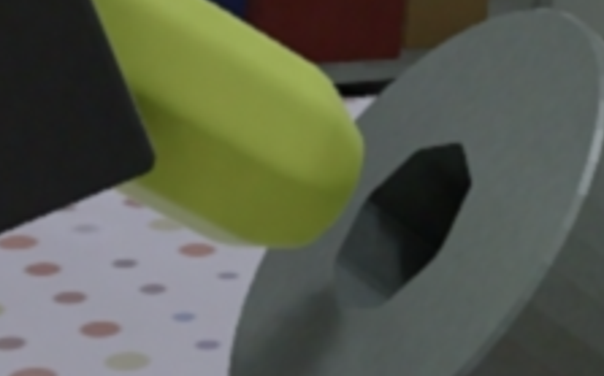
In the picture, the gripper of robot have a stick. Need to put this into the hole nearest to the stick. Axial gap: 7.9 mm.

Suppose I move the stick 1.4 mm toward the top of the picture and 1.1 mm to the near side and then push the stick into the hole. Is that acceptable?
No. Tilt the stick's back end 6 deg toward the top of the picture and 3 deg to the far side, pivoting on its leading end. Then make that move, and slide it straight in.
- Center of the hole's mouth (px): (399, 224)
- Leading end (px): (327, 190)
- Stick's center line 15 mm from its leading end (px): (199, 117)
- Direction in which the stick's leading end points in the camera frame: [0.77, 0.46, 0.44]
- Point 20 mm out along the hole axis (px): (243, 109)
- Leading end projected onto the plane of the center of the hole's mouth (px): (387, 233)
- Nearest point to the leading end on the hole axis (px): (340, 180)
